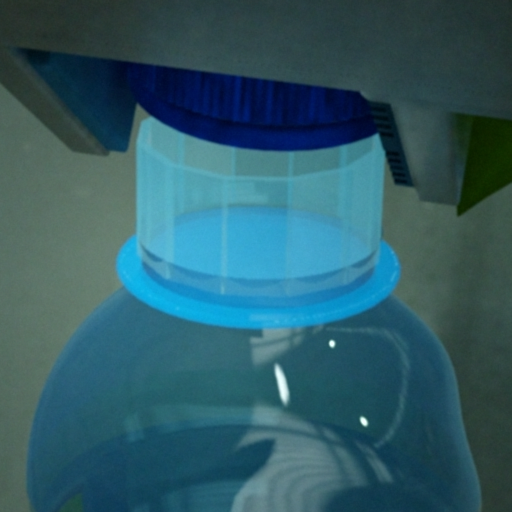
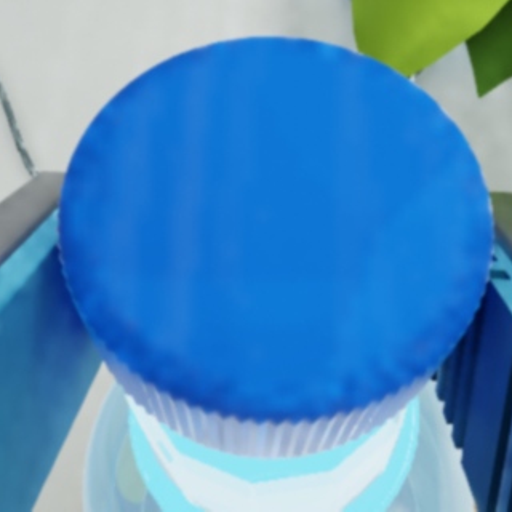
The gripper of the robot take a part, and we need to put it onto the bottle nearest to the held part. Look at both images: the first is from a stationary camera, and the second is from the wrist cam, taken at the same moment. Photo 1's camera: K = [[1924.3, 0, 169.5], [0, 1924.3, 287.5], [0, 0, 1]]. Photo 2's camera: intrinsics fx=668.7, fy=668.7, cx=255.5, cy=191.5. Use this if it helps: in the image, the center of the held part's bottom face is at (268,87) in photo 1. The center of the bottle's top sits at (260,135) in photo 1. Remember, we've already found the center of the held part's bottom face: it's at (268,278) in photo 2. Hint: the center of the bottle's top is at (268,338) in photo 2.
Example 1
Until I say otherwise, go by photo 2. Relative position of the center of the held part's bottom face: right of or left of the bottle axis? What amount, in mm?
right, 0.4 mm
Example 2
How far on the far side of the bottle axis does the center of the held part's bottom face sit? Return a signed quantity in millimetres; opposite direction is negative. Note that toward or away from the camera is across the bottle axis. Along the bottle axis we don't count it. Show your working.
Photo 2: leading end at (268,278), bottle at (268,338)
Photo 1: leading end at (268,87), bottle at (260,135)
Let g be the gap along the axis, d the offset away from photo 2's camera, and s the offset to the right in photo 2
s ≈ 0.4 mm
In photo 2 it looks 6.9 mm out along the axis: 0.43 g + 0.9 d = 6.9
In photo 1 it looks 6.9 mm out along the axis: 0.94 g + 0.34 d - 0.04 s = 6.9
Solving: g = 5.5 mm, d = 5.0 mm
Answer: 5.0
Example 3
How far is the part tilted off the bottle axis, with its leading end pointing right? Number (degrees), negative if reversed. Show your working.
Leading end at (268,278)
20 mm back along its center line: (276,192)
If it were straight, that would be at (263,171)
The difference has a component of 12.0 px right
At about 10.65 px/mm, that's 12.0 / 10.65 = 1.1 mm
Its rear end leans asin(1.1 / 20) = 3° that way, so its leading end points left
Answer: -3
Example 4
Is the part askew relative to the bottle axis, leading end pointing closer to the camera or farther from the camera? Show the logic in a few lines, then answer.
Leading end at (268,278)
20 mm back along its center line: (276,192)
If it were straight, that would be at (263,171)
The difference has a component of 20.6 px closer to the camera
At about 8.32 px/mm, that's 20.6 / 8.32 = 2.5 mm
Its rear end leans asin(2.5 / 20) = 7° that way, so its leading end points farther from the camera
Answer: farther
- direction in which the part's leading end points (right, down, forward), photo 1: [-0.04, 0.84, 0.53]
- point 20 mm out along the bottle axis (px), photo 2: (263,247)
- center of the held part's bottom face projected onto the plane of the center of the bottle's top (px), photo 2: (269,301)
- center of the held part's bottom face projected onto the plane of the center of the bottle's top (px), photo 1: (267,123)
